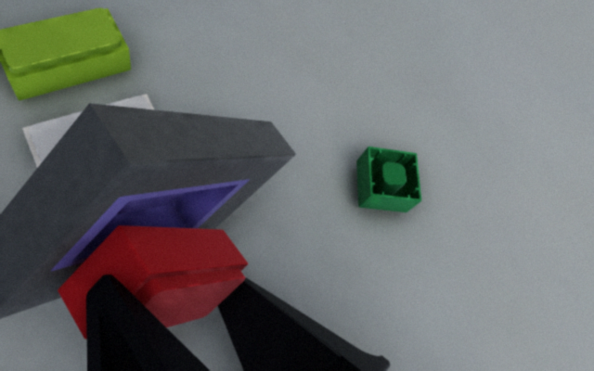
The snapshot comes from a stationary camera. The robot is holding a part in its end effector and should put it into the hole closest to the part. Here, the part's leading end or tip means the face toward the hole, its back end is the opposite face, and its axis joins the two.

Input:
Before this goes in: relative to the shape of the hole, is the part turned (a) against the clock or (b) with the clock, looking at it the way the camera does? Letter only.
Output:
b
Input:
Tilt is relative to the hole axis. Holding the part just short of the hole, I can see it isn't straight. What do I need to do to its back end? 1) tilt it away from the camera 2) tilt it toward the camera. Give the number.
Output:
1
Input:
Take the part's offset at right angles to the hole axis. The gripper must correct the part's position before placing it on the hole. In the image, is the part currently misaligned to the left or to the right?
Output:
To the left
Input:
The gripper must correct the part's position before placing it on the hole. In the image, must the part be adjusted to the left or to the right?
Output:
To the right
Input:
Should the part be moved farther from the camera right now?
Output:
No
